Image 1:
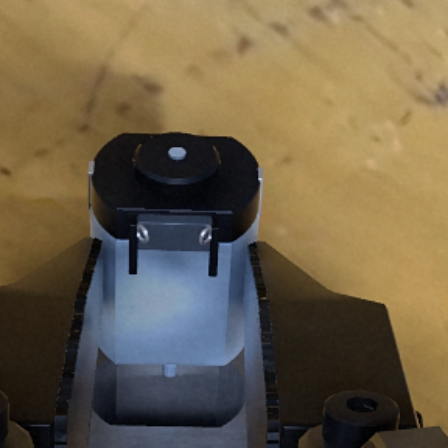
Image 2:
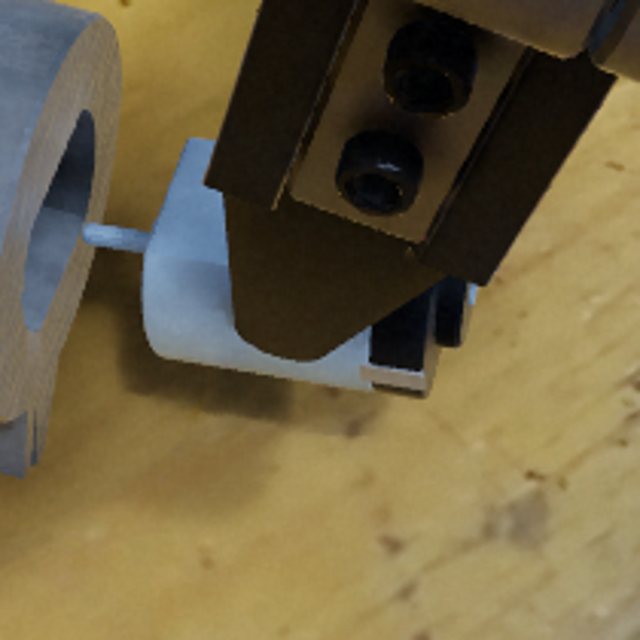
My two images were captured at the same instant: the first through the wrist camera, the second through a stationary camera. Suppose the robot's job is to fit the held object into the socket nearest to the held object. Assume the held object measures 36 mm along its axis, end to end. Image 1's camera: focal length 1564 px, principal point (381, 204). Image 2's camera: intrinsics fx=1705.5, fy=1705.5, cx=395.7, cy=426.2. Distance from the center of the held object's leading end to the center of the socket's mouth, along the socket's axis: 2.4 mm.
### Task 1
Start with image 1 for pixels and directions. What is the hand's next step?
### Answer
Swing the held object's tail end 8.6° farther from the camera, pivoting on its leading end. Then push it straight in.
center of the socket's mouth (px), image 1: (167, 389)
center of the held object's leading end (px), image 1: (169, 373)
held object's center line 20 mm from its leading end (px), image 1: (173, 257)
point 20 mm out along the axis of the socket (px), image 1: (172, 260)
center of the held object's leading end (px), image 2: (85, 232)
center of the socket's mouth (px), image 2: (60, 222)
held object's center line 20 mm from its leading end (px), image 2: (297, 266)
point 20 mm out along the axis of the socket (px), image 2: (272, 277)
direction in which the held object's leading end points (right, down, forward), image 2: [-0.98, -0.17, 0.13]
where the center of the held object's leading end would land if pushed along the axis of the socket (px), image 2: (59, 226)
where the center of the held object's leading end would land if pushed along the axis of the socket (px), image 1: (169, 387)

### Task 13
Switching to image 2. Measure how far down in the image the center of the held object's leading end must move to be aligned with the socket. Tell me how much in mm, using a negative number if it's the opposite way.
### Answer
-0.4
